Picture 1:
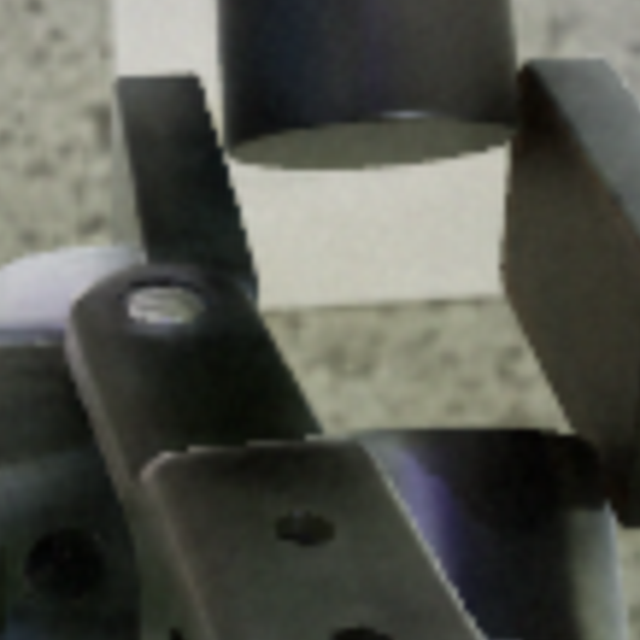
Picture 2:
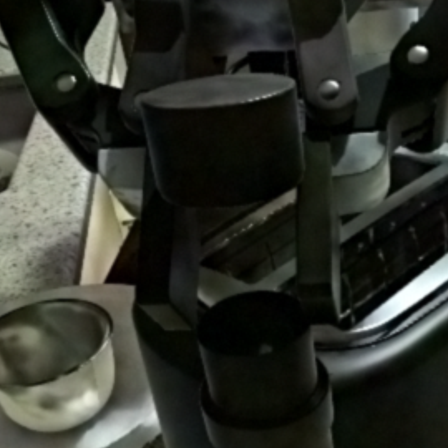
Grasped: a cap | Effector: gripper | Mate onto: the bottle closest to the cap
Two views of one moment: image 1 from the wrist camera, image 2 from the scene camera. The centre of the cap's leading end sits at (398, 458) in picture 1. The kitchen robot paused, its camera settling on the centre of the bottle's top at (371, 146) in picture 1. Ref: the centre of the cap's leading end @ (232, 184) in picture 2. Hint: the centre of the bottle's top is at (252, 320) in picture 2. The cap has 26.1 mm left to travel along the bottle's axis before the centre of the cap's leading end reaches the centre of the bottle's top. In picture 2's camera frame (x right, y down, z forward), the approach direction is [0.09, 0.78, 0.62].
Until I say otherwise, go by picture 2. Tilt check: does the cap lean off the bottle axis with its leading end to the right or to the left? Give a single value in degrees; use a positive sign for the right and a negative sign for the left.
-1
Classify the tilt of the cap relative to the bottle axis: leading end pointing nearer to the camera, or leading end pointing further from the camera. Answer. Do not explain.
nearer
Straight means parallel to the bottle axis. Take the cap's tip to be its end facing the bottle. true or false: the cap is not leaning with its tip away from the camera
true
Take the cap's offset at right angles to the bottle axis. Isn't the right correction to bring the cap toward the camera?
Yes
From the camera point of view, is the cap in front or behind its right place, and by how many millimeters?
Behind, 12.0 mm
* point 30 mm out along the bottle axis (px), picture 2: (229, 192)
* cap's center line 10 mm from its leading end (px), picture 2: (225, 135)
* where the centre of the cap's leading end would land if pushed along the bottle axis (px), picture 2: (251, 290)
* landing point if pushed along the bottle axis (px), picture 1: (374, 120)
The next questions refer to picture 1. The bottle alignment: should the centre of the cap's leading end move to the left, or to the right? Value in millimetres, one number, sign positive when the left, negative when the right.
0.4
